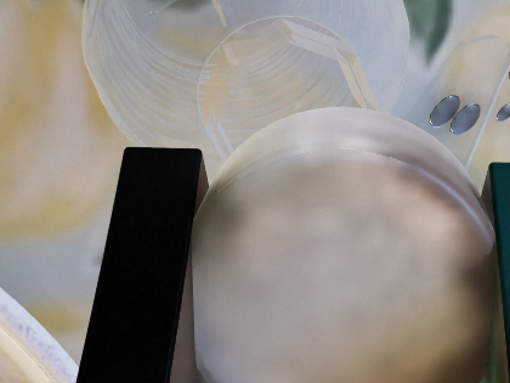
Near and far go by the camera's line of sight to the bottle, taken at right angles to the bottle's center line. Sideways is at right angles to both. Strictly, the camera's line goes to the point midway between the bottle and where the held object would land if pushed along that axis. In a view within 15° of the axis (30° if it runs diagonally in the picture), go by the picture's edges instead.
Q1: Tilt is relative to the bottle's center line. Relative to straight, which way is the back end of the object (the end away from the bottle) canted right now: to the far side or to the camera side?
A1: Camera side
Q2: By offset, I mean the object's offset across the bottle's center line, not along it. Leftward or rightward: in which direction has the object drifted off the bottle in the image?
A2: Leftward
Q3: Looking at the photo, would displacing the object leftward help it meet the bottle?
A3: No
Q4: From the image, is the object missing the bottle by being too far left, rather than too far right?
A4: Yes
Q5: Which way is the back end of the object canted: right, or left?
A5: It's canted left.
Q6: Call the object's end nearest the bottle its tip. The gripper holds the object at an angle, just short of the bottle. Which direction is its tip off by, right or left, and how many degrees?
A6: Right, 10.9 degrees
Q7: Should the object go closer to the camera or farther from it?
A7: Closer
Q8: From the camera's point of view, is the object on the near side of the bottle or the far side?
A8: The far side.
